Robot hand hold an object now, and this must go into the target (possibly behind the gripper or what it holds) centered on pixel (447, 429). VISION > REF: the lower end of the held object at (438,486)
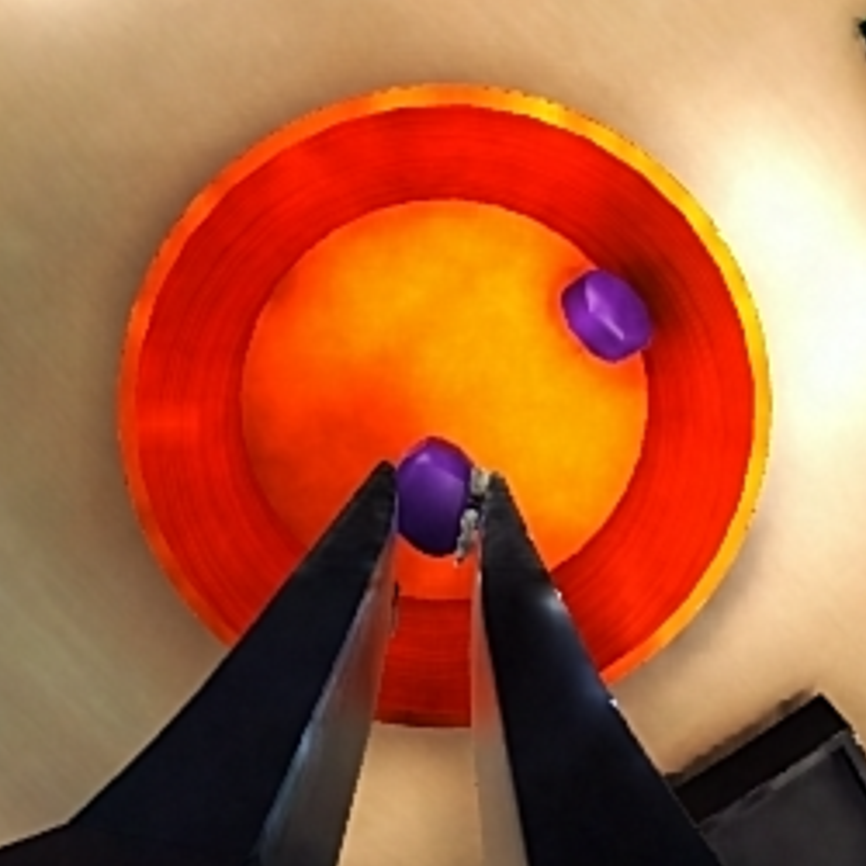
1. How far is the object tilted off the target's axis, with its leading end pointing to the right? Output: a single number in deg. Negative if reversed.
+4

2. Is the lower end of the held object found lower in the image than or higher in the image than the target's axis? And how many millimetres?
6.6 mm lower

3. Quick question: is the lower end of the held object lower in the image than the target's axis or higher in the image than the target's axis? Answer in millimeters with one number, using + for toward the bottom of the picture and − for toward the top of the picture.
+6.6

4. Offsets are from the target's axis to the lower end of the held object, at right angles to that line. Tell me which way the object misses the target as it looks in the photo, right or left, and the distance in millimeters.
Left, 1.3 millimeters

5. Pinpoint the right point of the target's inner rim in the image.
(753,422)

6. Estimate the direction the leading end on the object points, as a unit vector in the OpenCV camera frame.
[0.01, -0.11, 0.99]

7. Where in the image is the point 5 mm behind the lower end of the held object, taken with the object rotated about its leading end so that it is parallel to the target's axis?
(438,496)

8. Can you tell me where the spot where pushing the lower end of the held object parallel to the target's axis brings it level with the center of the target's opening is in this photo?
(437,475)
